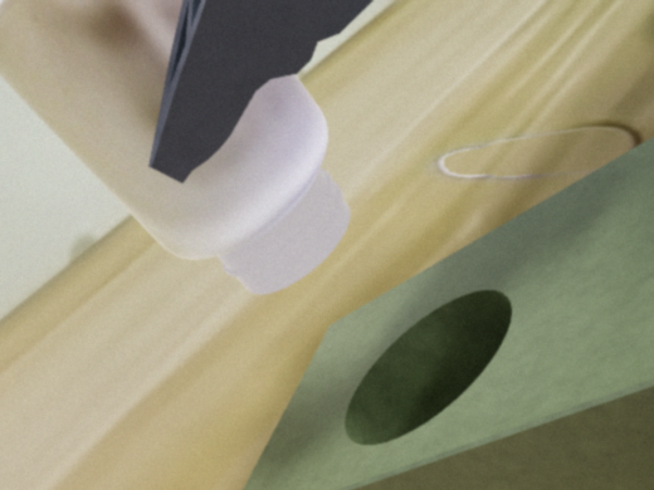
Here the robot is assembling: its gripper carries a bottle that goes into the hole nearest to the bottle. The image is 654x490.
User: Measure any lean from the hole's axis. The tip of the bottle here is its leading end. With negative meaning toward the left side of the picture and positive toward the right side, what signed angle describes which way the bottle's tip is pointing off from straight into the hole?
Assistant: -4°
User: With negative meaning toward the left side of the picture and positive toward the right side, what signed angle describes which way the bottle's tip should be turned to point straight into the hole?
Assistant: +4°
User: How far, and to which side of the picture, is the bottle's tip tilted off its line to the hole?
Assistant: 4° to the left
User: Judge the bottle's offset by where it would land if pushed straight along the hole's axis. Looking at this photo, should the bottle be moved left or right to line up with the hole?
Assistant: It should be moved right.
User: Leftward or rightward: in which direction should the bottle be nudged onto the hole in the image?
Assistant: Rightward
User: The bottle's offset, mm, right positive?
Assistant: -1.5 mm
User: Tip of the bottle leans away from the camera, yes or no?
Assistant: Yes
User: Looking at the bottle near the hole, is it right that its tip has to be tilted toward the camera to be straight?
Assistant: Yes
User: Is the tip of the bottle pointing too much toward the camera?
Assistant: No
